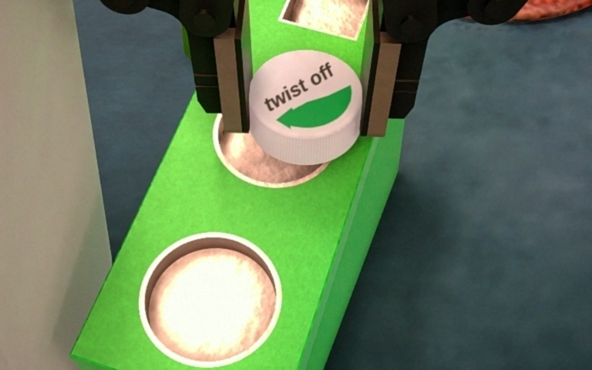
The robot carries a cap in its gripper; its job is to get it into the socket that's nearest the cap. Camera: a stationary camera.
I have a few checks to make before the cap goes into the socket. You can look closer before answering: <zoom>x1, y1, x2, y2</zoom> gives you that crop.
<zoom>140, 0, 470, 330</zoom>
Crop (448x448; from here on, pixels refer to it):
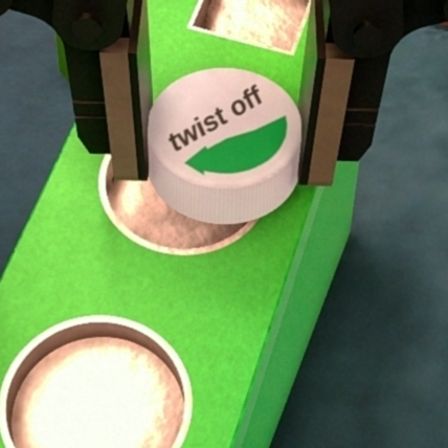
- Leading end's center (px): x=223, y=161
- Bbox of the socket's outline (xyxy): [105, 115, 263, 248]
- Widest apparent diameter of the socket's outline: 158 px
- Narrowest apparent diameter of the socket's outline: 132 px
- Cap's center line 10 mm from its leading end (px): x=224, y=131
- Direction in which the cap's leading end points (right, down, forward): [-0.01, 0.54, 0.84]
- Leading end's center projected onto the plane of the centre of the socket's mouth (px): x=223, y=173
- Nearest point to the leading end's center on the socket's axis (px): x=184, y=167

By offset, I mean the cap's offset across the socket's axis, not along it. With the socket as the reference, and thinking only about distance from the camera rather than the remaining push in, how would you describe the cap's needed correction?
Closer to the camera

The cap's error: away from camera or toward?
Away from the camera.

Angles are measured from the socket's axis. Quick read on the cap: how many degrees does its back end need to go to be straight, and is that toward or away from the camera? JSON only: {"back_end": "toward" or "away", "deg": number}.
{"back_end": "toward", "deg": 4}

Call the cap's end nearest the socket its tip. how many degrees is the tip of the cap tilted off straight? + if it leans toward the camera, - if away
+4°

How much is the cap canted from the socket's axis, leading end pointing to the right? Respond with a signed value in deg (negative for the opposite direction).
0
